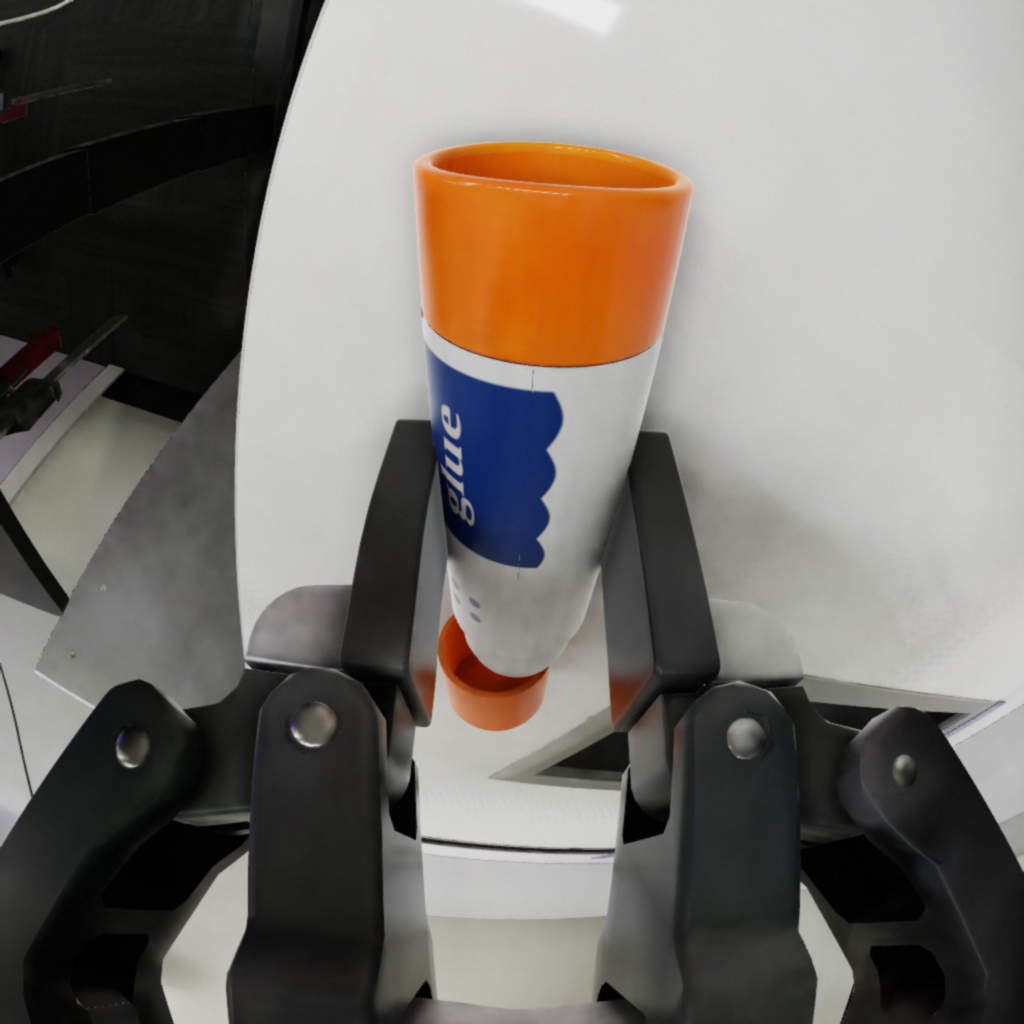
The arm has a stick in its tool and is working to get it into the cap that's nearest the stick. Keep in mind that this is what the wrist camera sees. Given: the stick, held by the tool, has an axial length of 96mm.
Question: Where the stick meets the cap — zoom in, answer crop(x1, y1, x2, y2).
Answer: crop(240, 300, 730, 790)
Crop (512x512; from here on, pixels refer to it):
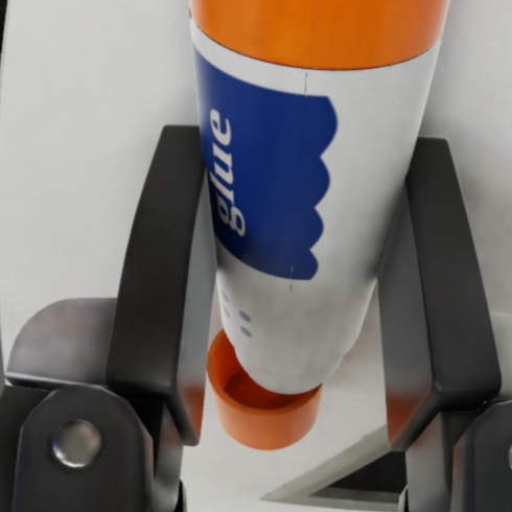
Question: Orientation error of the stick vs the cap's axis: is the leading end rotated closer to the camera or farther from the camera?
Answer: farther
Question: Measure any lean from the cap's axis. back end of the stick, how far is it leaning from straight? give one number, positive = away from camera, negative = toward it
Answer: -4°
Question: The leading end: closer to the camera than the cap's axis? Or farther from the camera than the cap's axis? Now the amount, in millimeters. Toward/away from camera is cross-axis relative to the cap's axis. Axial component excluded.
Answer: farther, 0.3 mm
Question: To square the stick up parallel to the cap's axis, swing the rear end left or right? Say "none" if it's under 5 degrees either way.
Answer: none
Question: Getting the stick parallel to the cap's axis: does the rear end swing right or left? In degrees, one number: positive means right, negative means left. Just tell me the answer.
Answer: -1
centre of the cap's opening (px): (266, 360)
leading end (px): (288, 349)
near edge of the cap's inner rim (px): (265, 409)
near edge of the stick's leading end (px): (288, 394)
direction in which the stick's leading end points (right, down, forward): [-0.03, 0.65, 0.76]
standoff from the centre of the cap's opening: 4.6 mm
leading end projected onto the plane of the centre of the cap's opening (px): (288, 360)
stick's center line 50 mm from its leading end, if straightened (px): (296, 174)
